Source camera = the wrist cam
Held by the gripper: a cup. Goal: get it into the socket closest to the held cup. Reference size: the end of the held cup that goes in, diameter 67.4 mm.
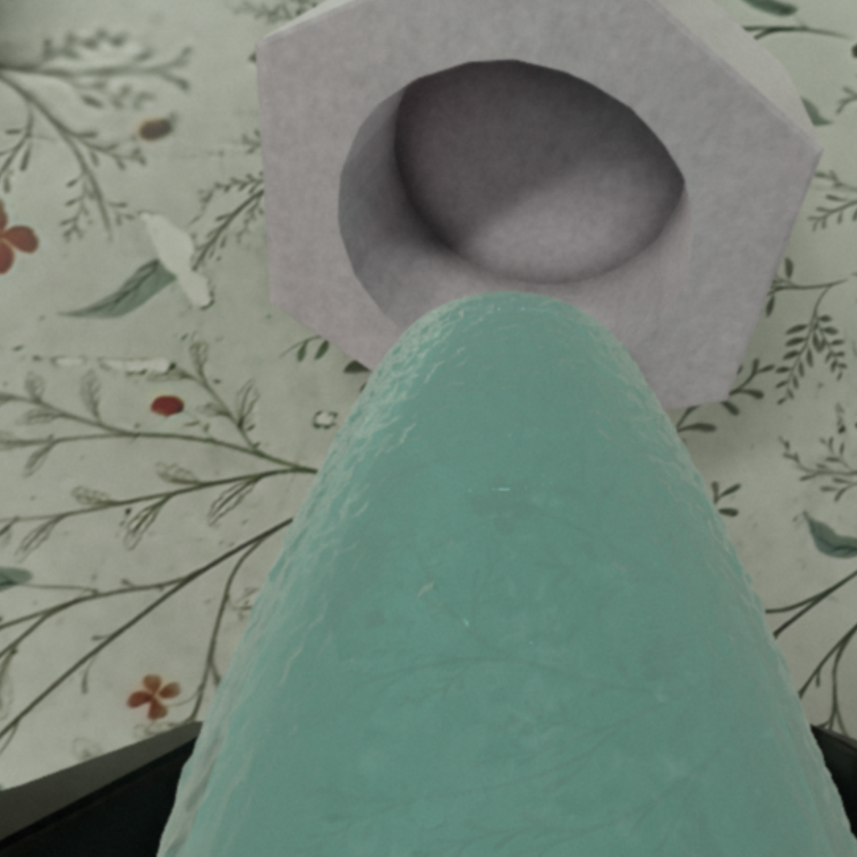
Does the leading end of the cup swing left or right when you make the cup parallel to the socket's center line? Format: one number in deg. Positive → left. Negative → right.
-10

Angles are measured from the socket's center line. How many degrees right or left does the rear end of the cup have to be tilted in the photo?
10° left.

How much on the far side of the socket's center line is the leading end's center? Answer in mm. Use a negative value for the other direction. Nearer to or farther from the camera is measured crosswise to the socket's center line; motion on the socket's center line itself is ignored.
31.4

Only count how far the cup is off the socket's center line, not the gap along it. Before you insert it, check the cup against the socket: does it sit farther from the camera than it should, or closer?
Farther
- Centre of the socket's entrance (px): (509,237)
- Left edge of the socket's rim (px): (337,185)
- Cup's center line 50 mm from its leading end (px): (507,619)
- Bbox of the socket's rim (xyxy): [338, 61, 692, 376]
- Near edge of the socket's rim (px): (557,67)
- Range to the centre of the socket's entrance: 14.3 cm
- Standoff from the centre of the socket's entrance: 7.6 mm
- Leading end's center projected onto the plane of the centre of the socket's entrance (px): (513,367)
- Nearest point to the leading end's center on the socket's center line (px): (502,257)
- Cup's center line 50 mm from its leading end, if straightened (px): (448,614)
